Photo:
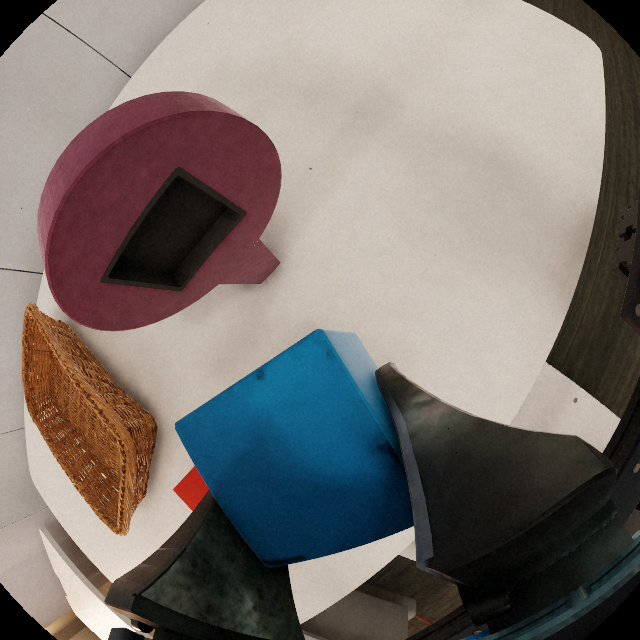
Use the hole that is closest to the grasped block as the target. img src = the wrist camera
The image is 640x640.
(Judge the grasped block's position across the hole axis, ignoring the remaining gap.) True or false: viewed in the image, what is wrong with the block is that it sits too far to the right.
False

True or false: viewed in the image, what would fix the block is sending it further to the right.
True

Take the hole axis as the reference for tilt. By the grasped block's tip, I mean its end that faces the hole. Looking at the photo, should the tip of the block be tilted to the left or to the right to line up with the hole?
To the left.

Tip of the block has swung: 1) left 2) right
2

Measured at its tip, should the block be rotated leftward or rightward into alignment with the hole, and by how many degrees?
Leftward, 11°

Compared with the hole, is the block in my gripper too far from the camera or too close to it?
It's too close to the camera.

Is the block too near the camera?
Yes
